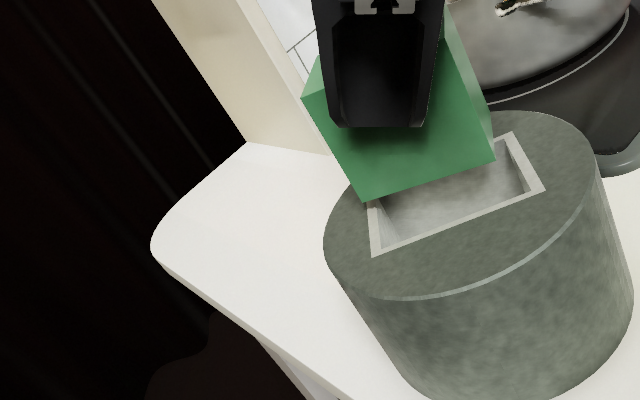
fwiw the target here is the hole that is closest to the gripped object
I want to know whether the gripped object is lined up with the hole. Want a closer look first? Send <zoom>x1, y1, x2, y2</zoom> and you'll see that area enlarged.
<zoom>300, 0, 640, 340</zoom>
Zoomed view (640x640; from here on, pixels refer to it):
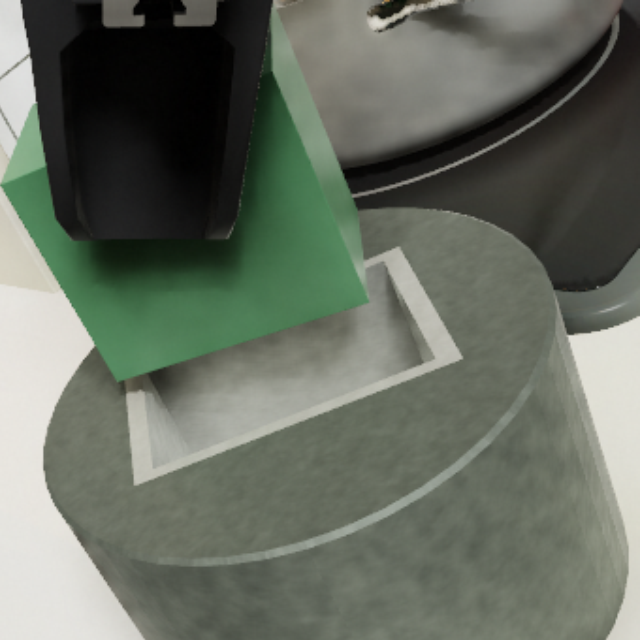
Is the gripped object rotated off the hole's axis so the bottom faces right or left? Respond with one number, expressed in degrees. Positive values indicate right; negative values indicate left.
0
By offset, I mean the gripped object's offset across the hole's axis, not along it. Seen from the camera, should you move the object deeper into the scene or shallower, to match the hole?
Shallower
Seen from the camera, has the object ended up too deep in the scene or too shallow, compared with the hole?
Too deep
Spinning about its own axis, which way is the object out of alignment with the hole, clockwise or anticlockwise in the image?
It's out clockwise.
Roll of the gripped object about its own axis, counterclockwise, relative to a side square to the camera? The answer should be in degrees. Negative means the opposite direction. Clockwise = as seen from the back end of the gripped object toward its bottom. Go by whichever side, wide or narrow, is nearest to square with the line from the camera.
-15
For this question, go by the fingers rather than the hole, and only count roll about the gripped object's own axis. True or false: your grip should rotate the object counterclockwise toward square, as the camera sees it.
True
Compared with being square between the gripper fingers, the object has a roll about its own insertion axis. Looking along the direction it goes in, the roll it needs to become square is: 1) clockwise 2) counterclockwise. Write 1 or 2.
2
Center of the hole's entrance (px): [272, 361]
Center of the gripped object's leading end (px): [238, 294]
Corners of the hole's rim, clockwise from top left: [140, 362], [383, 260], [436, 359], [152, 469]
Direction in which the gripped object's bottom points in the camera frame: [0.47, 0.74, 0.49]
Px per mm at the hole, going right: 7.1
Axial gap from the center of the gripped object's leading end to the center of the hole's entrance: 4.3 mm
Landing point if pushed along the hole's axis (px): [249, 316]
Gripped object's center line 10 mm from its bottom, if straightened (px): [213, 242]
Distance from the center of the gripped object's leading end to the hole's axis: 13.9 mm
